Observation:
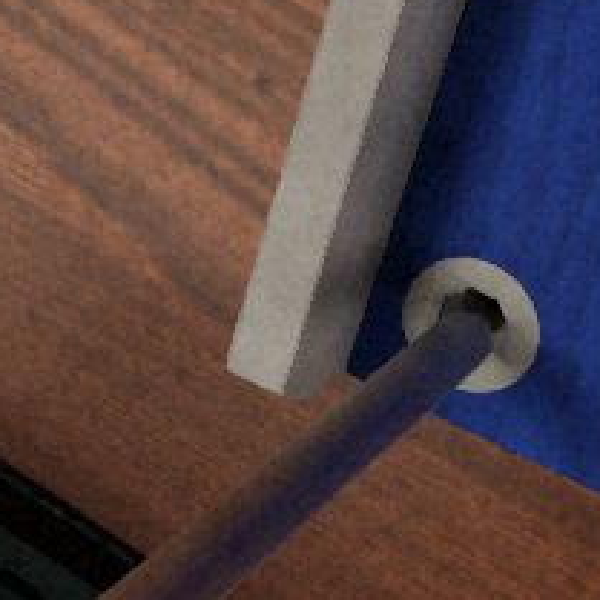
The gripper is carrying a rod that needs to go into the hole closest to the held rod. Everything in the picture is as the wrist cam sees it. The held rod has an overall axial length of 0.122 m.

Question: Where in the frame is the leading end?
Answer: (479, 326)

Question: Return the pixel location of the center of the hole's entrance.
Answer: (469, 325)

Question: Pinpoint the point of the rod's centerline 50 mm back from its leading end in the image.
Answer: (298, 481)

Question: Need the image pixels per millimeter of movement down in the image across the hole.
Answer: 7.4

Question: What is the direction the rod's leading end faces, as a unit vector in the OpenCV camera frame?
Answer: [0.50, -0.34, 0.80]

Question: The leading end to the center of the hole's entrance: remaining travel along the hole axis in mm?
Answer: 2.8 mm

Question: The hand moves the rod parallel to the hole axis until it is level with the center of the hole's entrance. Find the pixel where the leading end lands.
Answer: (486, 318)

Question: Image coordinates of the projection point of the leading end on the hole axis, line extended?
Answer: (461, 333)

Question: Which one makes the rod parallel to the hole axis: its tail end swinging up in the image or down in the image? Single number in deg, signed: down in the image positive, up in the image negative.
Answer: +1

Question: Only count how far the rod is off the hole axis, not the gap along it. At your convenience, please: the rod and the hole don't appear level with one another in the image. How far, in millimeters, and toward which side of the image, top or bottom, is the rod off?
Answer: Toward the top, 1.3 mm

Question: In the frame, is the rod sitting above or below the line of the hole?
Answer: Above

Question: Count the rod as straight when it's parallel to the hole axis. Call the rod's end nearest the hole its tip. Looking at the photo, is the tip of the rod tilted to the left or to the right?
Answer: To the right.

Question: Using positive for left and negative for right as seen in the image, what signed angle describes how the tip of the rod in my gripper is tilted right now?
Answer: -2°

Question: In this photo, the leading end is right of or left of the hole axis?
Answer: right

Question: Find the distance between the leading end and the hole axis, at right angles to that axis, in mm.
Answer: 2.6 mm
